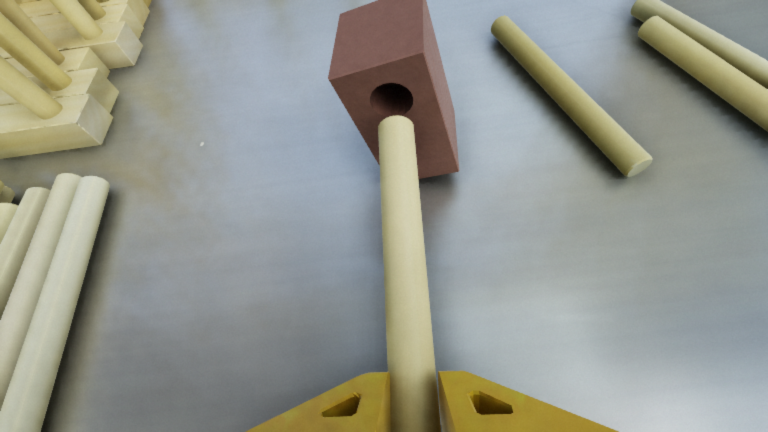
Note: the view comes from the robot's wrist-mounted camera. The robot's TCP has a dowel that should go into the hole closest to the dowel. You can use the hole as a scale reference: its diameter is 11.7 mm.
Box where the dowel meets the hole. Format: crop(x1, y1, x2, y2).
crop(280, 70, 480, 270)
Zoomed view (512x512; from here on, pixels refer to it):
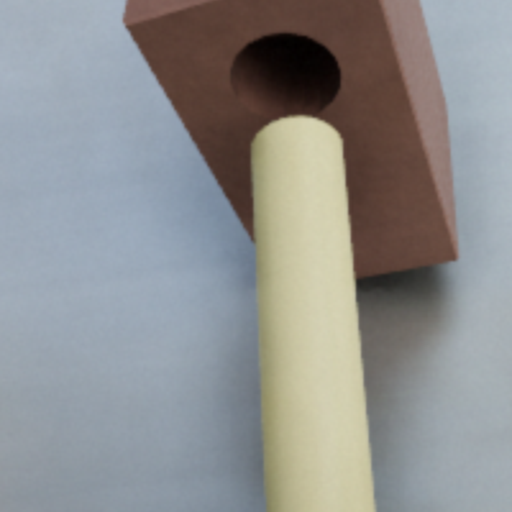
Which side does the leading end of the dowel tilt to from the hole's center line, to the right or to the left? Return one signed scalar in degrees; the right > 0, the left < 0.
-4.7
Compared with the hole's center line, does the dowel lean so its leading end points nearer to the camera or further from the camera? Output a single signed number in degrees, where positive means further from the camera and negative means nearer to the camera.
-6.4
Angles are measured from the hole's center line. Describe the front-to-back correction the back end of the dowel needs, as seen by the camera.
Leaning toward the camera
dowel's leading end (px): [295, 143]
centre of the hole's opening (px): [285, 79]
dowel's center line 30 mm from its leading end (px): [313, 420]
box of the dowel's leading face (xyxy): [251, 112, 340, 170]
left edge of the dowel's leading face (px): [250, 144]
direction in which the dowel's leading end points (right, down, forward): [-0.04, -0.91, 0.41]
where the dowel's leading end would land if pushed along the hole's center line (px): [298, 85]
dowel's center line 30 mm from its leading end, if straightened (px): [286, 404]
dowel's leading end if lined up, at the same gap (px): [282, 137]
